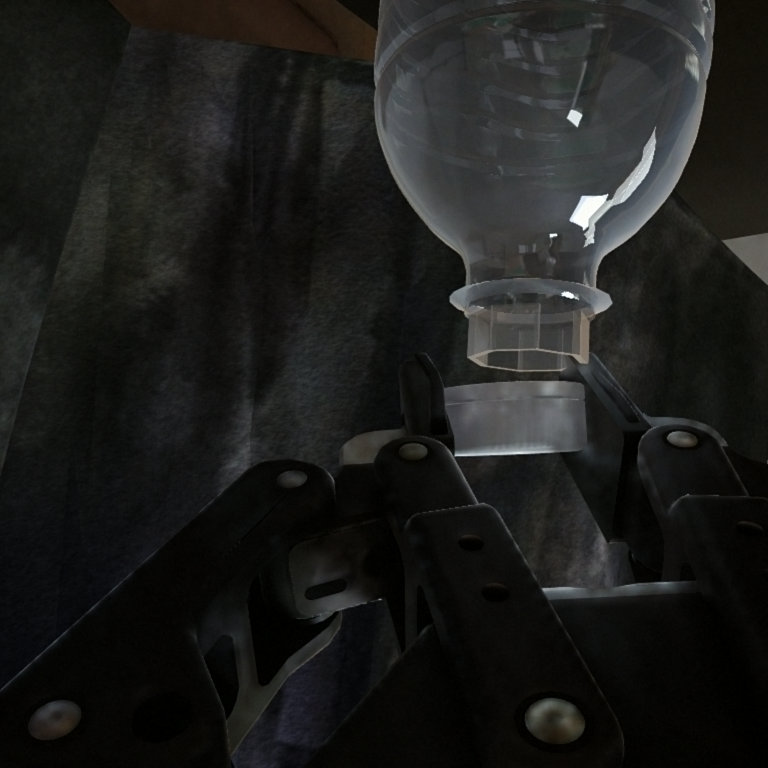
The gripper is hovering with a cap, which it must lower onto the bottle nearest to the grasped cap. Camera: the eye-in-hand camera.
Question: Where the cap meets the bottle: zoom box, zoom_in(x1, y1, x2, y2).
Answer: zoom_in(380, 300, 630, 550)
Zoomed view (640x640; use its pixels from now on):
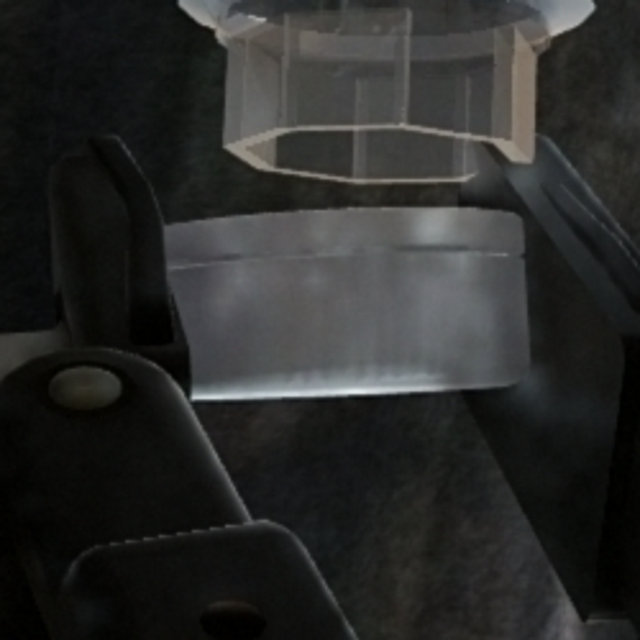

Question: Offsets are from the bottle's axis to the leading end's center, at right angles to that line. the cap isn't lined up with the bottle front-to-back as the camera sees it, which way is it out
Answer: forward, toward the camera

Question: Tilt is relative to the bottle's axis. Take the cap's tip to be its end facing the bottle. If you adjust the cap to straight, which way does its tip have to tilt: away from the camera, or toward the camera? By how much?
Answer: Away from the camera, 4.5 degrees

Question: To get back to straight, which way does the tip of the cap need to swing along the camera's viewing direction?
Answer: Away from the camera

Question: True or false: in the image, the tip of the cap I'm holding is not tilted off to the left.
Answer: False

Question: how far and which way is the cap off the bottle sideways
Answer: 3.8 mm left

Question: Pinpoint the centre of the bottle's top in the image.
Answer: (379, 156)

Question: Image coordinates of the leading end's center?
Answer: (324, 228)

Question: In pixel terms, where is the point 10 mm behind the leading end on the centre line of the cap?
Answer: (331, 363)

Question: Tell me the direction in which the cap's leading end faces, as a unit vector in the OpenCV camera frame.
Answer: [-0.04, -0.99, 0.10]

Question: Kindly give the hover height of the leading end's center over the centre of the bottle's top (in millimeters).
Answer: 6.2 mm

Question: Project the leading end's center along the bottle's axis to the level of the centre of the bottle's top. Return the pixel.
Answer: (327, 146)

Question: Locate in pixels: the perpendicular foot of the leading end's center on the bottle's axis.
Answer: (376, 236)
